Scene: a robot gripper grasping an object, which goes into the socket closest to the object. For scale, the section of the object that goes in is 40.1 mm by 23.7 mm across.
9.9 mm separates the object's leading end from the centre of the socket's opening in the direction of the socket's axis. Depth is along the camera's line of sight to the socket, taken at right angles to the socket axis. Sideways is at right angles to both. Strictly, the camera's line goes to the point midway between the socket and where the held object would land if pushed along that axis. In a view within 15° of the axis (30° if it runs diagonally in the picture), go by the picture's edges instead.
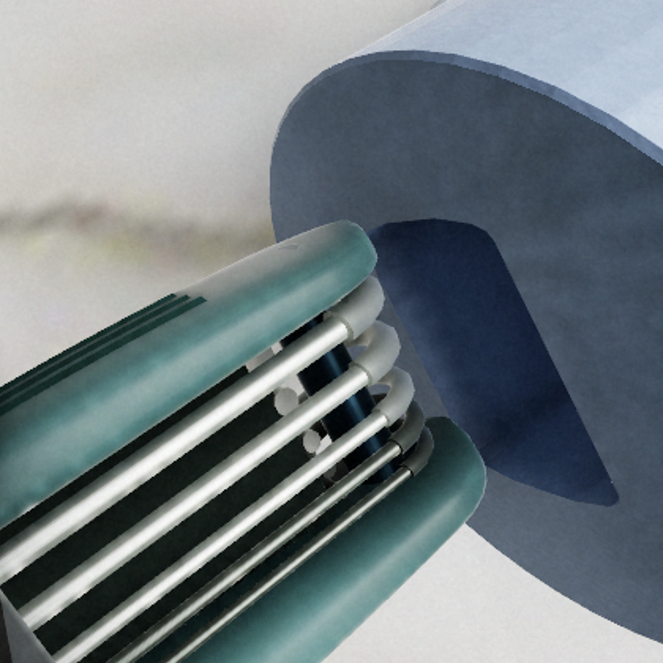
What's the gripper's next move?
Move the object 7.0 mm toward the bottom of the picture and 6.8 mm to the far side. Then push it straight in.
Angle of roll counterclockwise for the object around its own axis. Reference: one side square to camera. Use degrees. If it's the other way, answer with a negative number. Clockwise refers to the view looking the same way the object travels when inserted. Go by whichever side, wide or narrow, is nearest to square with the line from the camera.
-25.2
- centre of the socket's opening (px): (477, 358)
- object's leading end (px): (405, 338)
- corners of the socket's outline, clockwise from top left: (352, 226), (480, 213), (631, 520), (475, 467)
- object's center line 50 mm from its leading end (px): (66, 576)
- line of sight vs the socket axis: 59.0°
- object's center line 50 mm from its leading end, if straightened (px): (64, 573)
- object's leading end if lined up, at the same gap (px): (422, 398)
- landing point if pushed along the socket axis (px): (463, 298)
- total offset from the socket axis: 9.7 mm
